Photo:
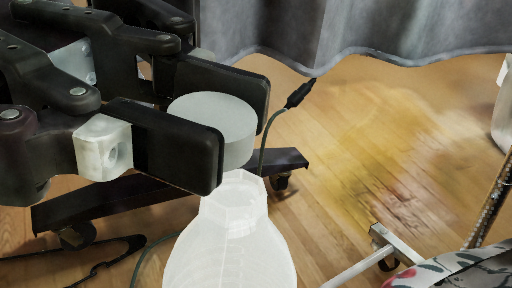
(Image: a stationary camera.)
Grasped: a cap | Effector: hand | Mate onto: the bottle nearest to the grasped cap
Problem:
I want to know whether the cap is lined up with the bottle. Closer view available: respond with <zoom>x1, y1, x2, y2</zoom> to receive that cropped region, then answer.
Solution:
<zoom>120, 110, 290, 280</zoom>
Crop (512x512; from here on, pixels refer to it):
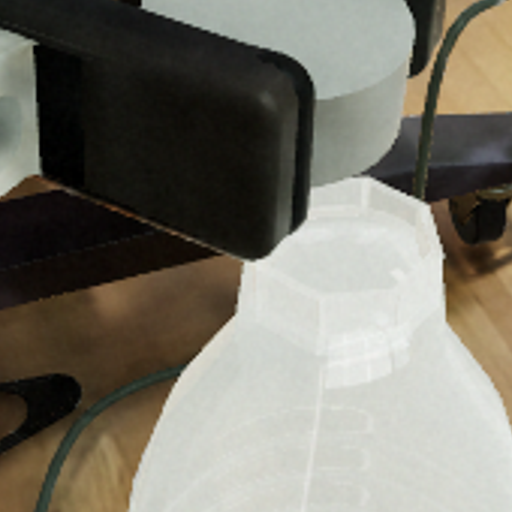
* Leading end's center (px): (271,103)
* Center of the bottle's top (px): (345,235)
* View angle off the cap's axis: 52°
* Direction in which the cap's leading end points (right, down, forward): [-0.13, 0.78, 0.61]
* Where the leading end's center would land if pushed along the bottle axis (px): (271,240)
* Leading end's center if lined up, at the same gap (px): (351,99)

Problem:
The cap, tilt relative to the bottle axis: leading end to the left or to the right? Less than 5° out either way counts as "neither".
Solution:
neither

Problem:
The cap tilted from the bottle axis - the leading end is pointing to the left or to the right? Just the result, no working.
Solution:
Left

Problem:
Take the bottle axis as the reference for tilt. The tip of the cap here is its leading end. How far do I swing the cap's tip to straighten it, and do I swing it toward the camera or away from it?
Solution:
3°, toward the camera

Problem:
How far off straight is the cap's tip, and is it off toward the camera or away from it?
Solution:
3°, away from the camera

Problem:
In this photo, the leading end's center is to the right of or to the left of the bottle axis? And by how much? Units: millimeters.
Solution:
9.0 mm left

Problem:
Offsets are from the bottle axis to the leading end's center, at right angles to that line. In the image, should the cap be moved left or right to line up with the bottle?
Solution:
Right

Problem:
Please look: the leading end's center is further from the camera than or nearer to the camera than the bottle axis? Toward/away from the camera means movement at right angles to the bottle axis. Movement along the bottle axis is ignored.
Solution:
Nearer

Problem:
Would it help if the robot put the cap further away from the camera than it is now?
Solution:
Yes
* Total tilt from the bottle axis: 5°
